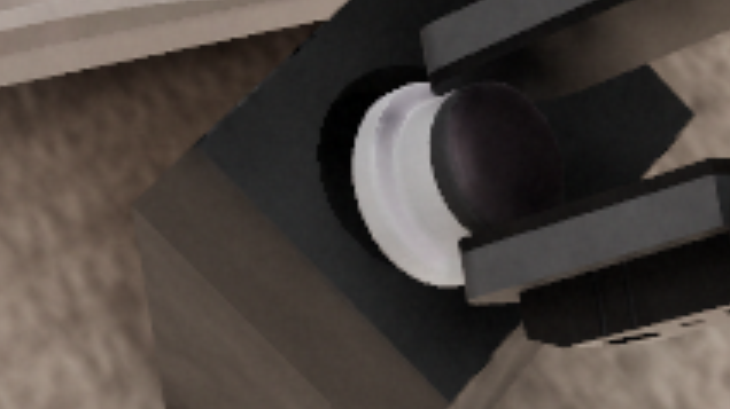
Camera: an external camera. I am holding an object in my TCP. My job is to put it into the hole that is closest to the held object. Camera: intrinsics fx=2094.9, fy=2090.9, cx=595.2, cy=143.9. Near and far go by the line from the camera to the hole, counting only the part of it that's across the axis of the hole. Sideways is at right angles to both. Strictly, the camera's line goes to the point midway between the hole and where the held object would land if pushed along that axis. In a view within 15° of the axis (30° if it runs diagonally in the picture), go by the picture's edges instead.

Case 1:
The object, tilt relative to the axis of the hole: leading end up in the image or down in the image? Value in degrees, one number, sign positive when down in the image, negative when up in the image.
-11

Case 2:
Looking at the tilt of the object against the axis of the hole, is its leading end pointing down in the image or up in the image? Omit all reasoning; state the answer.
up

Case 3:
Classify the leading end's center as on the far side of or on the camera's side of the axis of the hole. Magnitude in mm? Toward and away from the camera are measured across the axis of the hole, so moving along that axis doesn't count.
camera's side, 3.9 mm

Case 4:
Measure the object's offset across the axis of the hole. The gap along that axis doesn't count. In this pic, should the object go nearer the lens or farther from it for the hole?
Farther

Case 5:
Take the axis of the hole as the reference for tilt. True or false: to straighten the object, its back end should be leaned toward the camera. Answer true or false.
true

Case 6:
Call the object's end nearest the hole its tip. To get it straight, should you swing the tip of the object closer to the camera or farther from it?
farther

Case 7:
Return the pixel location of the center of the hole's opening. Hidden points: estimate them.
(421, 169)

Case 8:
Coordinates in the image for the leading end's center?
(426, 188)

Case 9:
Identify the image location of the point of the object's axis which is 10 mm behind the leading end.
(488, 165)

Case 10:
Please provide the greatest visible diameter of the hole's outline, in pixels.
224 px

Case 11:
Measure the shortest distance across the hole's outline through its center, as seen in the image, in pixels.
187 px

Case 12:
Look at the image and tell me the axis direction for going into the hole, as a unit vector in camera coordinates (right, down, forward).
[-0.50, 0.34, 0.79]

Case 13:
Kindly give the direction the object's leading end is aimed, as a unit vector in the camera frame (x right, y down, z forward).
[-0.73, 0.27, 0.63]

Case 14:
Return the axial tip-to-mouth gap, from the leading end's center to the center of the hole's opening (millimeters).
4.3 mm

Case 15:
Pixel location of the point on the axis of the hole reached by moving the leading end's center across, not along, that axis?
(438, 157)

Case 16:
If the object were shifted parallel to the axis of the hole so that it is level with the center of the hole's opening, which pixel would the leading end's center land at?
(409, 200)
